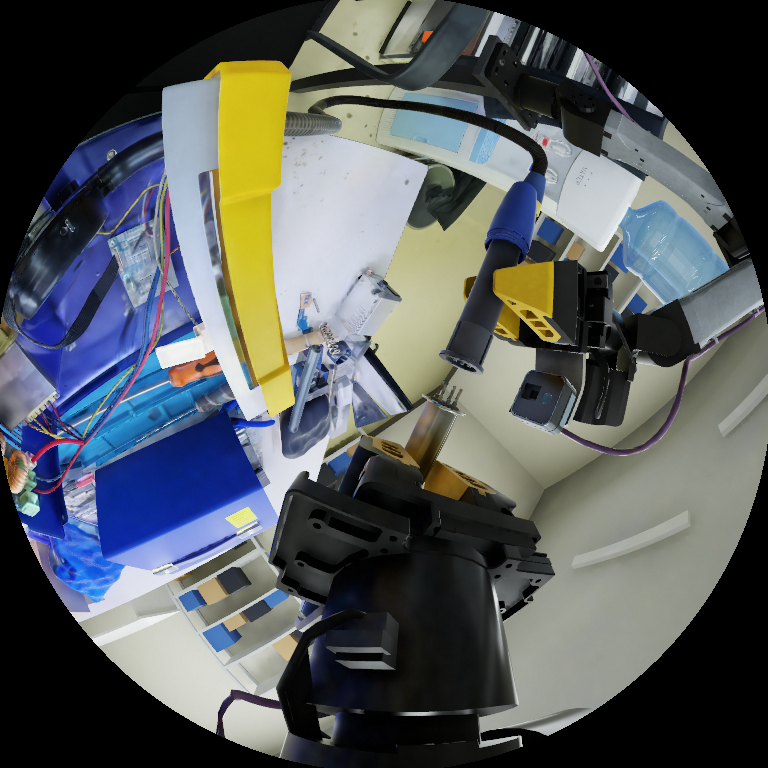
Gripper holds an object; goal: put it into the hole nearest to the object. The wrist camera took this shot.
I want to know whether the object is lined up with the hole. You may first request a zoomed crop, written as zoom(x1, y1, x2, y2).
zoom(380, 300, 540, 460)
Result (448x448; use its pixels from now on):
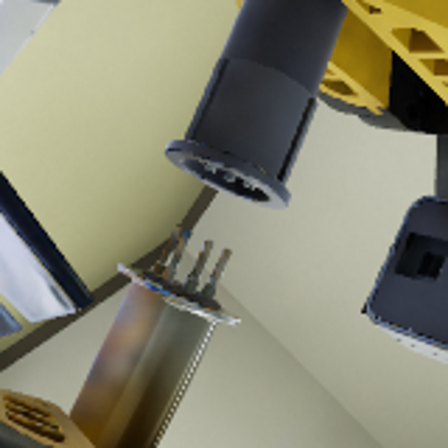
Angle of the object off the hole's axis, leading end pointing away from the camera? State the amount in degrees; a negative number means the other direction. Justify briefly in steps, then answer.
If it were straight, the object would be seen about 84° from end-on
It's seen about 89° from end-on
Its rear end leans 89 - 84 = 5° further from the camera, so its leading end points nearer to the camera
Answer: -5
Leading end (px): x=205, y=237
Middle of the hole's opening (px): x=225, y=180
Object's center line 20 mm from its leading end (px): x=165, y=322
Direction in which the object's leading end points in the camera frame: [0.41, -0.91, -0.09]
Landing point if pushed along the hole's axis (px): x=231, y=179
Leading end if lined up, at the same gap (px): x=200, y=237
